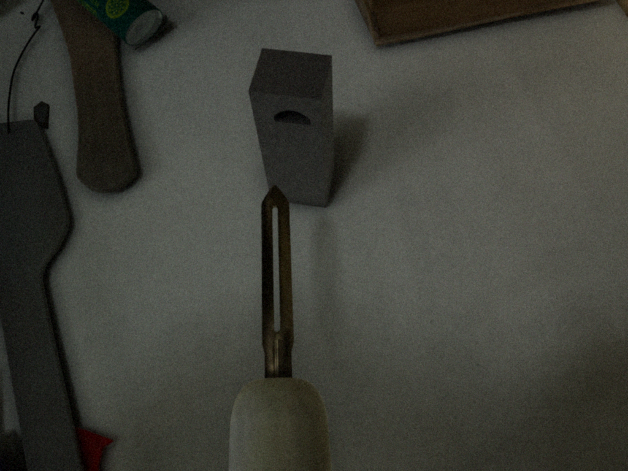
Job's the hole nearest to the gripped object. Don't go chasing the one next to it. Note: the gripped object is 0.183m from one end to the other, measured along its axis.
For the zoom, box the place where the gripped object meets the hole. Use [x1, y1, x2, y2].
[190, 60, 380, 250]
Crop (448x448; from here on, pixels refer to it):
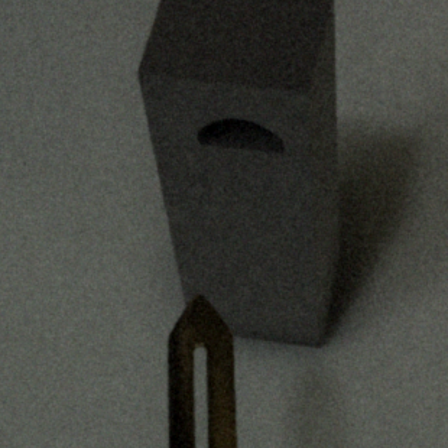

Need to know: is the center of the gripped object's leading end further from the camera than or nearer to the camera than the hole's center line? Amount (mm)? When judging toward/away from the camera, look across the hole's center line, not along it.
further, 0.2 mm

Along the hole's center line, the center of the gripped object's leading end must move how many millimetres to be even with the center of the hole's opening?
31.3 mm

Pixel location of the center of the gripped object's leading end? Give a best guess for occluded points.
(198, 295)

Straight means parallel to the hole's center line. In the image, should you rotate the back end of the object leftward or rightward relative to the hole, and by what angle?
Leftward, 13°

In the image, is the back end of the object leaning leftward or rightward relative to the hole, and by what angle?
Rightward, 13°

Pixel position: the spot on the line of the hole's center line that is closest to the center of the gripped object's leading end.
(197, 294)

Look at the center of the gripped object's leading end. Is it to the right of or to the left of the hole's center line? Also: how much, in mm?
right, 0.2 mm

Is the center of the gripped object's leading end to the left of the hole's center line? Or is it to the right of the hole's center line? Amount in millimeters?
right, 0.2 mm

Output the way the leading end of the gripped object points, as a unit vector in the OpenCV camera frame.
[-0.05, -0.89, 0.46]

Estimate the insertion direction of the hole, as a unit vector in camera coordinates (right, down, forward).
[0.19, -0.87, 0.46]

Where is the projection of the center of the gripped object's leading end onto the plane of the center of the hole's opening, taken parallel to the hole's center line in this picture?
(241, 135)

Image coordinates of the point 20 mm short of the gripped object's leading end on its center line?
(200, 412)

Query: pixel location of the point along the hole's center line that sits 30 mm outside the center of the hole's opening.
(199, 287)

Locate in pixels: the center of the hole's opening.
(239, 134)

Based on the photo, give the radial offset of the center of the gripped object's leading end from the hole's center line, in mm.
0.3 mm
